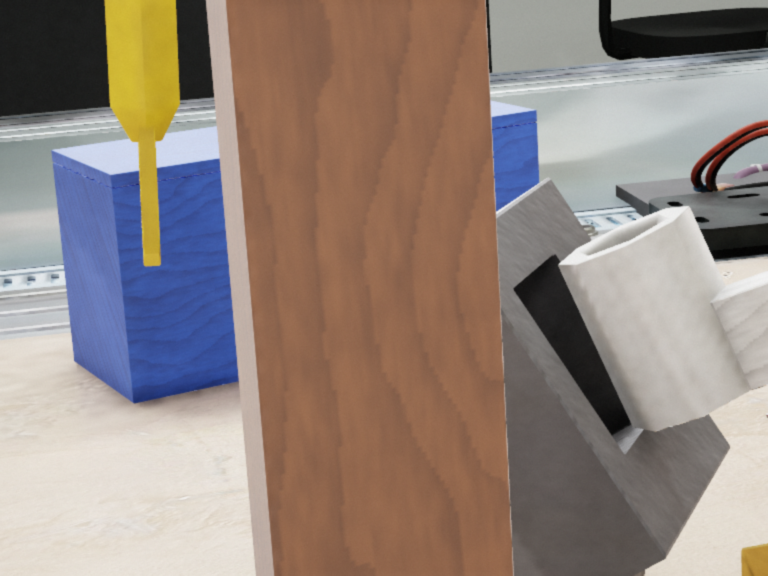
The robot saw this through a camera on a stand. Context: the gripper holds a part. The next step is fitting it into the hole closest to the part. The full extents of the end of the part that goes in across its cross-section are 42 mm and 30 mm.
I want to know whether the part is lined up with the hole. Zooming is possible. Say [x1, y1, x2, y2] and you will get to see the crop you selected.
[318, 70, 768, 520]
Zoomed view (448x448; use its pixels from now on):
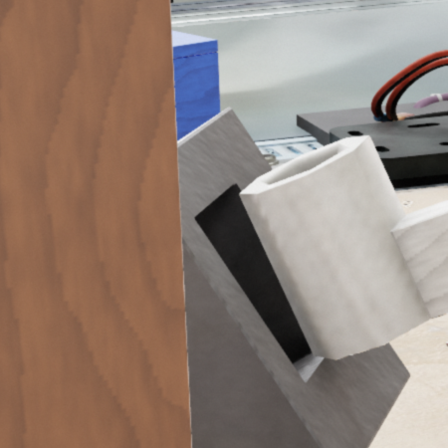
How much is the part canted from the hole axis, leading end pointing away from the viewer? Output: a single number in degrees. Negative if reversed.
4.7
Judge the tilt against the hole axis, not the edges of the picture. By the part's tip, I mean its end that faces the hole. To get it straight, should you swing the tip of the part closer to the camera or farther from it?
closer
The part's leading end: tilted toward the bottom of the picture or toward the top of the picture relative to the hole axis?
up
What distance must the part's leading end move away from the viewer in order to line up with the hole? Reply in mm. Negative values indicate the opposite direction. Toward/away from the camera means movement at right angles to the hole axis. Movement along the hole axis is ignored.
0.2
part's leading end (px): (285, 266)
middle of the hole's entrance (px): (269, 279)
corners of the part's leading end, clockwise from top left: (236, 195), (259, 175), (332, 334), (311, 358)
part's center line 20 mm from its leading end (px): (360, 240)
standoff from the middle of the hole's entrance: 5.2 mm
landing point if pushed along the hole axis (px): (267, 277)
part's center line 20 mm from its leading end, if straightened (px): (355, 224)
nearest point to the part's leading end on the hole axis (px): (287, 268)
